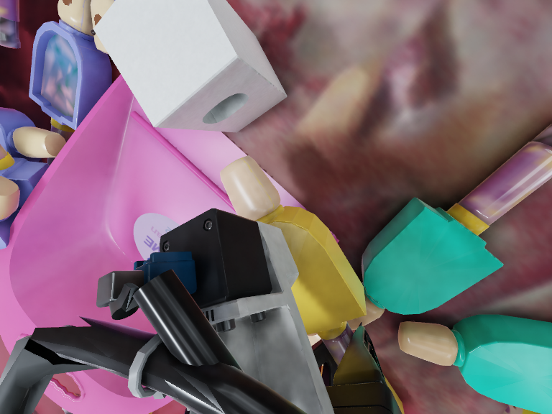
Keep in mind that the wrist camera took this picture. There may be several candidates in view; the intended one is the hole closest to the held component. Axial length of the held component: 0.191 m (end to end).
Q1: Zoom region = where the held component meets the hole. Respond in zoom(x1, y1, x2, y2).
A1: zoom(60, 50, 350, 340)
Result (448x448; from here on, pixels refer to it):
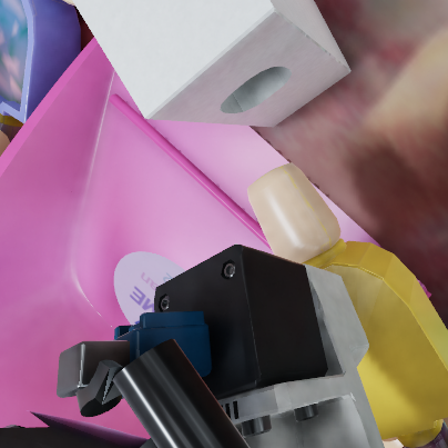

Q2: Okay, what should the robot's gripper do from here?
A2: Shift the held component 11.3 mm right and 3.4 mm to the near side. Then push it straight in.

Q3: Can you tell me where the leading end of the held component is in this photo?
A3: (268, 173)

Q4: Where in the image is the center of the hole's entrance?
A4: (256, 91)

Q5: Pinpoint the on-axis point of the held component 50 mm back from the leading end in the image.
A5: (334, 283)

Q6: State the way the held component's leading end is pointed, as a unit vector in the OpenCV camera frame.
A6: [-0.50, -0.85, -0.14]

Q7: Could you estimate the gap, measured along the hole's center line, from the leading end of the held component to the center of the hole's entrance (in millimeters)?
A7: 26.8 mm

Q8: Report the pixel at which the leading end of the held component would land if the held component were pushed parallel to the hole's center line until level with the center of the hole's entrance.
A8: (231, 109)
